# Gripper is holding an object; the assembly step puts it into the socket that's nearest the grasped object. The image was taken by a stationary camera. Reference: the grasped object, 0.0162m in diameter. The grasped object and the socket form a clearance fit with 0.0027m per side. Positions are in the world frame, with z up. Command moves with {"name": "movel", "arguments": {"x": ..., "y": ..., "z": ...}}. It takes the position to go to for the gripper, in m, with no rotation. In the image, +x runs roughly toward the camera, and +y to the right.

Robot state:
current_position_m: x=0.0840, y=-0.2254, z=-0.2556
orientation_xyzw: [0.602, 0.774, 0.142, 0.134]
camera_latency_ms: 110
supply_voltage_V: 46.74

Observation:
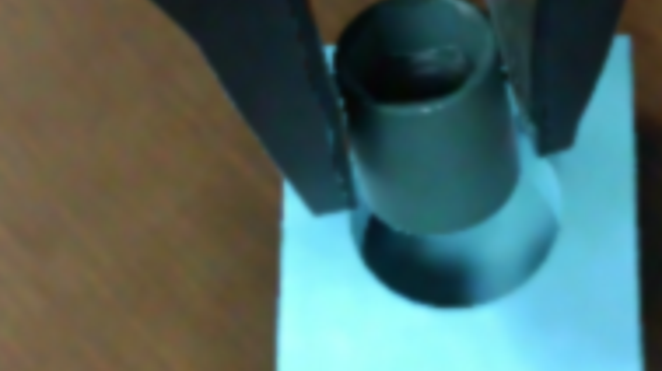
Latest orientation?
[0.602, 0.774, 0.142, 0.134]
